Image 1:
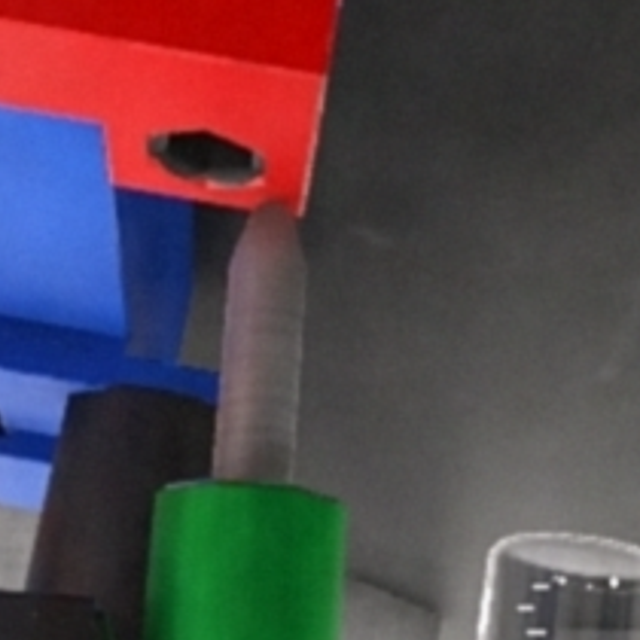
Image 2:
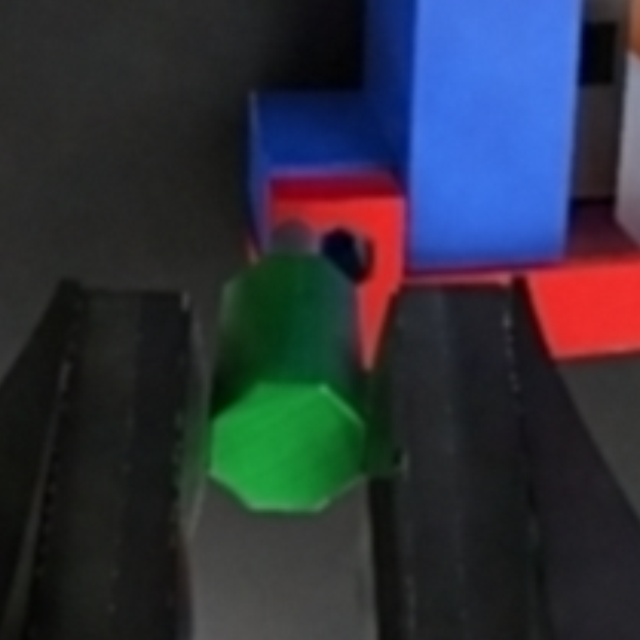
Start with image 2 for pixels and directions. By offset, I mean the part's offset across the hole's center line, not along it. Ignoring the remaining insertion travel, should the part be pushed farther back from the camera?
Yes.
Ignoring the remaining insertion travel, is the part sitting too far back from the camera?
No.
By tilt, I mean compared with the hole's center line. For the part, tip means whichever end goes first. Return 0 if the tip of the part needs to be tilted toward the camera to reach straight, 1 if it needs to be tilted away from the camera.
0
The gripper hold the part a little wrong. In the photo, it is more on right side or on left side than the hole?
Left side
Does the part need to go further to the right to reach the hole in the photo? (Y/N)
Y
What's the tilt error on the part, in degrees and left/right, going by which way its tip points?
6° right
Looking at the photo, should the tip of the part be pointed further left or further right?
It should be pointed further left.
